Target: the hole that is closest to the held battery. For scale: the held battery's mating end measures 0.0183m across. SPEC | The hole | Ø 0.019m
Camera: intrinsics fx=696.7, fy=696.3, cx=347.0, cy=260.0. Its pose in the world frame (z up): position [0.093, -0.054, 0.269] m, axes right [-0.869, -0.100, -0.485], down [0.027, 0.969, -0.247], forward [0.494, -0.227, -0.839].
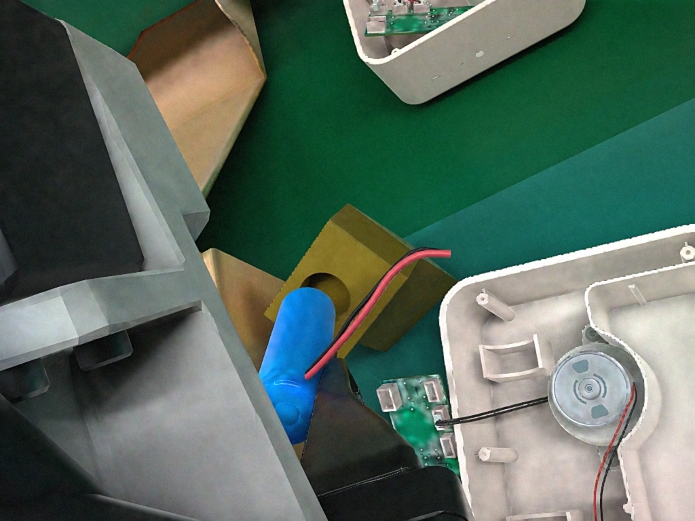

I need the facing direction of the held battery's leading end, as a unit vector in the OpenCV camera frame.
[0.02, -0.30, 0.95]
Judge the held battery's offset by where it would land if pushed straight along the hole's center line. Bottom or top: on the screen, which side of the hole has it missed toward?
top
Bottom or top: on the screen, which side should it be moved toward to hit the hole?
bottom
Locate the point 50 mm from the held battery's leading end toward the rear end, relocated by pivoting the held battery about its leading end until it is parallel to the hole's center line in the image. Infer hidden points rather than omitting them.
(247, 383)
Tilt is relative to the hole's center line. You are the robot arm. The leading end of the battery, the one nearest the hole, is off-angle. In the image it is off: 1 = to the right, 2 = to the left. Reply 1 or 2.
2
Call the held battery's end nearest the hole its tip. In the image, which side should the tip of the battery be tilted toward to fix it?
Right
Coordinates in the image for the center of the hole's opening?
(324, 298)
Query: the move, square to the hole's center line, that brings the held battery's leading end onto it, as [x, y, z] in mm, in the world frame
[0.3, 1.6, -0.9]
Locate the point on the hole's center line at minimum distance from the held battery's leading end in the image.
(308, 317)
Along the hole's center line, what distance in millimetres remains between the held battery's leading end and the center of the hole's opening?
18.1 mm
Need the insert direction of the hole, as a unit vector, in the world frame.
[0.22, -0.53, -0.82]
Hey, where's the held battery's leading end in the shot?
(307, 312)
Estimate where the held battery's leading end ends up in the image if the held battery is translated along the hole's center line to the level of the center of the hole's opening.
(324, 293)
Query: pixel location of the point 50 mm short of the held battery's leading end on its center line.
(292, 384)
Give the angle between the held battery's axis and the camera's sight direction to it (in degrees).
22 degrees
